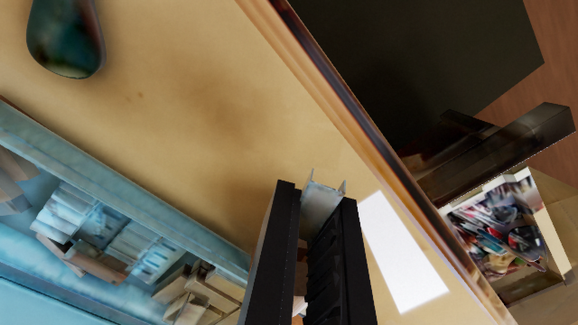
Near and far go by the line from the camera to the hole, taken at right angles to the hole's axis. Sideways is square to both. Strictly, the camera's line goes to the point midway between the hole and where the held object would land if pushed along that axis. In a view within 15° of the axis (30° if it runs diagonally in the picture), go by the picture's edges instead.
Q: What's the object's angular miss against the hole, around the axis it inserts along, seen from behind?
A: 10 degrees clockwise
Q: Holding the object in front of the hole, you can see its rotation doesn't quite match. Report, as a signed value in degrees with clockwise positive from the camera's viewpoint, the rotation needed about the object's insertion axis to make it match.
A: -10 degrees
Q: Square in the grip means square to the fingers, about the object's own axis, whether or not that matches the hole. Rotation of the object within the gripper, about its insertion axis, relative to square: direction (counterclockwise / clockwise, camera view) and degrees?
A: clockwise, 7°
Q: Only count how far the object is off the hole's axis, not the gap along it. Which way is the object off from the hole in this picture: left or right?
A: left
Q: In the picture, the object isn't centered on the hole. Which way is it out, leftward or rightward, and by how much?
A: Leftward, 4.3 mm
